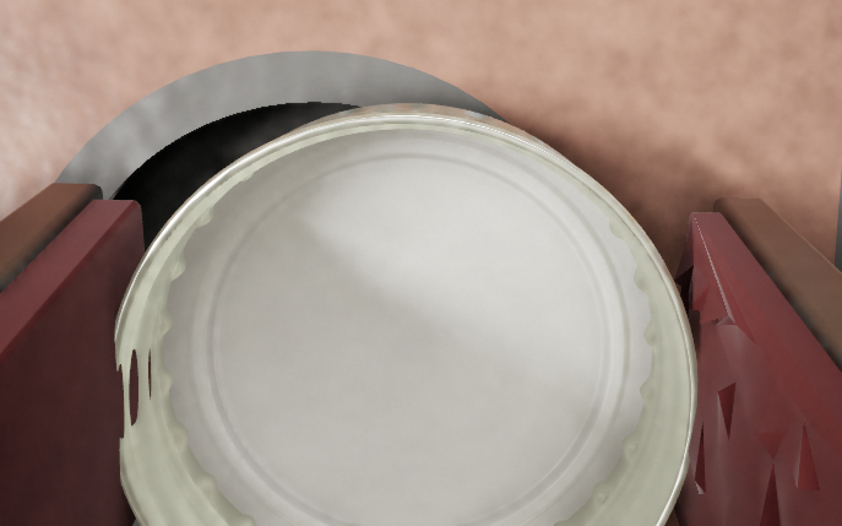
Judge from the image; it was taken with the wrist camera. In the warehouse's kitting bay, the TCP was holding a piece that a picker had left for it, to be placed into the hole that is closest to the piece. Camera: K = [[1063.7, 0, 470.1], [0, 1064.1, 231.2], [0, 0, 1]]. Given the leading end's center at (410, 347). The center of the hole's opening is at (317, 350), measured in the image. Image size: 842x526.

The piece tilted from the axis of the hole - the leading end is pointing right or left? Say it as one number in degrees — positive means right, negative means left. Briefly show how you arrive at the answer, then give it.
Leading end at (410, 347)
10 mm back along its center line: (406, 391)
If it were straight, that would be at (423, 394)
The difference has a component of 16.4 px left
At about 14.59 px/mm, that's 16.4 / 14.59 = 1.1 mm
Its rear end leans asin(1.1 / 10) = 6° that way, so its leading end points right
=> 6

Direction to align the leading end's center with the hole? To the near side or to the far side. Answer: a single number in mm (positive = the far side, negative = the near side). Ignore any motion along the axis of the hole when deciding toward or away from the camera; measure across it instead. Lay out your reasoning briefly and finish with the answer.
Leading end at (410, 347), hole at (317, 350)
Gap along the axis ≈ 3.6 mm
Pushed straight in, it lands at (406, 332)
Its miss has a component of 3.9 px to the near side
Scale that way ≈ 11.78 px/mm
Offset = 3.9 / 11.78 = 0.3 mm
=> 0.3

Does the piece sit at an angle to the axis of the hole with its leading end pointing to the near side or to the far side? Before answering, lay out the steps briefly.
Leading end at (410, 347)
10 mm back along its center line: (406, 391)
If it were straight, that would be at (423, 394)
The difference has a component of 5.4 px to the near side
At about 13.65 px/mm, that's 5.4 / 13.65 = 0.4 mm
Its rear end leans asin(0.4 / 10) = 2° that way, so its leading end points to the far side
=> far side

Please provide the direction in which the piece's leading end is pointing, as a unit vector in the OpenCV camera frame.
[-0.03, -0.20, 0.98]

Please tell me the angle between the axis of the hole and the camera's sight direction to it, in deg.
19°
